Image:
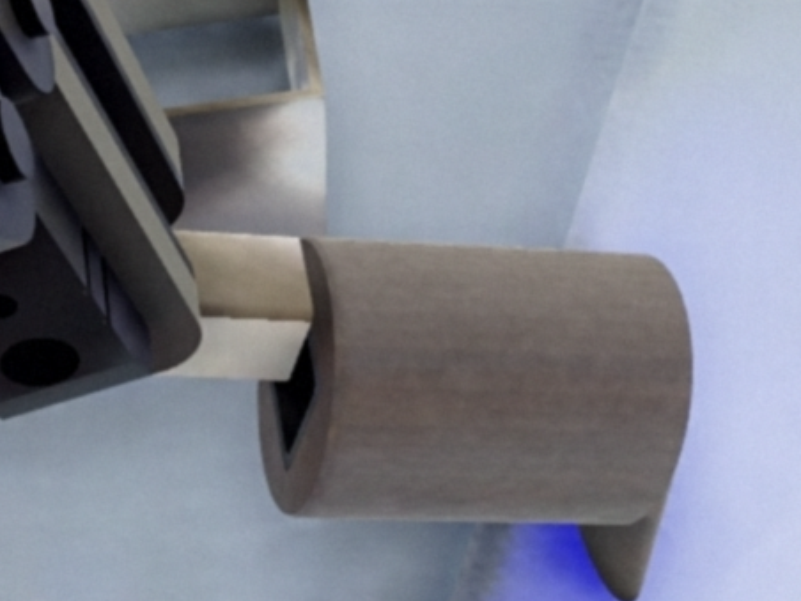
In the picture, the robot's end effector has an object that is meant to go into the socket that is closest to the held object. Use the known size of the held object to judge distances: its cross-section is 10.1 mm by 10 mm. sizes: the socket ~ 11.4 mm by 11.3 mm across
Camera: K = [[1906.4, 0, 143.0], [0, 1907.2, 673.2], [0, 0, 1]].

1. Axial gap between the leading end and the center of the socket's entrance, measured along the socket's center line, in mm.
2.1 mm
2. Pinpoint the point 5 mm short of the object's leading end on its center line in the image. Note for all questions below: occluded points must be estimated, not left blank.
(241, 307)
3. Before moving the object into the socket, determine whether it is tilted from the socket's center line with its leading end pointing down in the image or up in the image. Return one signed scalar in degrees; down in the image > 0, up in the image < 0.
0
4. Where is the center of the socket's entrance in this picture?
(293, 378)
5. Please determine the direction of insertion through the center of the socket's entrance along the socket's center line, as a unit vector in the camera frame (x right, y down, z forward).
[0.98, 0.00, 0.20]
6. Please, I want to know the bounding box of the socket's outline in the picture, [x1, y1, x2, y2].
[272, 295, 316, 459]
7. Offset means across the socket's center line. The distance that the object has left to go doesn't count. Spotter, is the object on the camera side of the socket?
Yes
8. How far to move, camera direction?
5.7 mm away from the camera.
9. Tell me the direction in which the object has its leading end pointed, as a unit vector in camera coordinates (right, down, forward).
[0.98, 0.01, 0.22]
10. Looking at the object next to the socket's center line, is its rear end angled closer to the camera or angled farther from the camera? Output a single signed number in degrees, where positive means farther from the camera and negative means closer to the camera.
-1
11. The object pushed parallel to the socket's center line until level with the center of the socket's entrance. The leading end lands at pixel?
(313, 310)
